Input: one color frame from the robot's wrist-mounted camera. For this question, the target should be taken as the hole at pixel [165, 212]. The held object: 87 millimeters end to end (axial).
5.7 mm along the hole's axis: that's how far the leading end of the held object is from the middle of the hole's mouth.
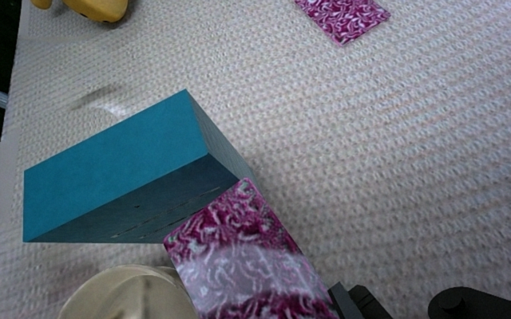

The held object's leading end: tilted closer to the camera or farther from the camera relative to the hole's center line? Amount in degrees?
3.6° farther
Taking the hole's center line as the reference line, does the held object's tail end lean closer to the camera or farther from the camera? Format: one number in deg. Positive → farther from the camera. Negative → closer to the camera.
-3.6
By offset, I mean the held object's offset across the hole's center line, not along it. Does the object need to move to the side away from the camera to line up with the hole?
Yes
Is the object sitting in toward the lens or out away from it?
in
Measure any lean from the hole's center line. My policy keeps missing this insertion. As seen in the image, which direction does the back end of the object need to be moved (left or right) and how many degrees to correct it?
Left, 12.2 degrees
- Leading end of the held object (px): [204, 207]
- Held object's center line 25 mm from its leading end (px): [228, 248]
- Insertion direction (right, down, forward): [-0.37, -0.84, 0.40]
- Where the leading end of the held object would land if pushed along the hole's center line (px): [201, 198]
